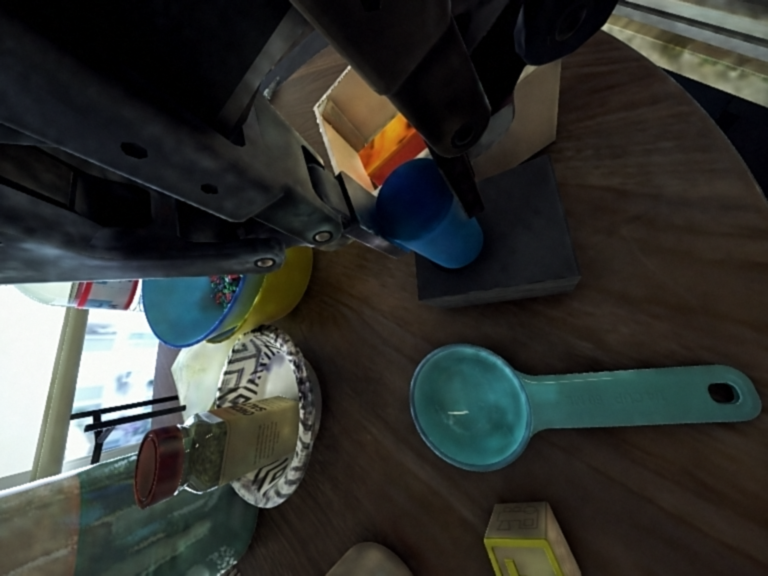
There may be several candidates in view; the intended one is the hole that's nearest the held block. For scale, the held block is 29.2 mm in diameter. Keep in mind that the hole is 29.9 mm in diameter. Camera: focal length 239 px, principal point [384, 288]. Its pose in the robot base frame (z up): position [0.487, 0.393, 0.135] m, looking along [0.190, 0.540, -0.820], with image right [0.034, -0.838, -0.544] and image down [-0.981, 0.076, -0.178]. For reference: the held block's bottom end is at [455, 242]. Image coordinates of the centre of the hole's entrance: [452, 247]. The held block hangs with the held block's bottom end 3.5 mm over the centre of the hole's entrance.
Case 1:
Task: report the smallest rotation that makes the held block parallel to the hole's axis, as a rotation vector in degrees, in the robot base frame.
[-2, 6, 0]
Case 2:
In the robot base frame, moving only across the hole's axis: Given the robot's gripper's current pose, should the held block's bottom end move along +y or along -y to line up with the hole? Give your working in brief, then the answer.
Move right ≈ -3.0 mm, along [0.04, -1.00, 0.00]
Move down in the image ≈ 0.9 mm, along [-1.00, -0.04, 0.00]
y: -3.0 × -1.0 + 0.9 × -0.04 = 3.0 mm
Final answer: +y
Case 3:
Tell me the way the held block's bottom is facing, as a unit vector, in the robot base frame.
[0.10, 0.04, -0.99]
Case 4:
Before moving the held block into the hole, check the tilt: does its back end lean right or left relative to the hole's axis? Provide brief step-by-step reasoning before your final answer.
Bottom at [455, 242]
50 mm back along its center line: [421, 209]
If it were straight, that would be at [416, 198]
The difference has a component of 4.5 px right
At about 2.54 px/mm, that's 4.5 / 2.54 = 1.8 mm
Its back end leans asin(1.8 / 50) = 2° that way, so its bottom points left
Final answer: right
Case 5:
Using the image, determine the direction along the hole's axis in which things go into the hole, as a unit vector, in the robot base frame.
[0.00, 0.00, -1.00]
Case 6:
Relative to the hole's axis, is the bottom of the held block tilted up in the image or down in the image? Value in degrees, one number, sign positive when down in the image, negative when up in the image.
-6
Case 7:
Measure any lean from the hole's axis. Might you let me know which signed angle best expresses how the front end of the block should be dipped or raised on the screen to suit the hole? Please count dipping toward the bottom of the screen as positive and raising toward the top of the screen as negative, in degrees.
+6°
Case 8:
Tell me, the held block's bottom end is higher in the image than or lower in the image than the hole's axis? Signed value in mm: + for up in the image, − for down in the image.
0.9
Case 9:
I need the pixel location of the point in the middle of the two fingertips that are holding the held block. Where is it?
[429, 215]
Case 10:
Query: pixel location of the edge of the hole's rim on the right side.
[479, 241]
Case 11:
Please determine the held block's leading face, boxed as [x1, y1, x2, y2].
[430, 216, 483, 268]
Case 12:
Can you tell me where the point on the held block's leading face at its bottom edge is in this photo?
[457, 268]
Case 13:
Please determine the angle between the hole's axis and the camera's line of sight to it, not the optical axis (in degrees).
26 degrees
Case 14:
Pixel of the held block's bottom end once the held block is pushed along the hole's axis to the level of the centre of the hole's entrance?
[457, 244]
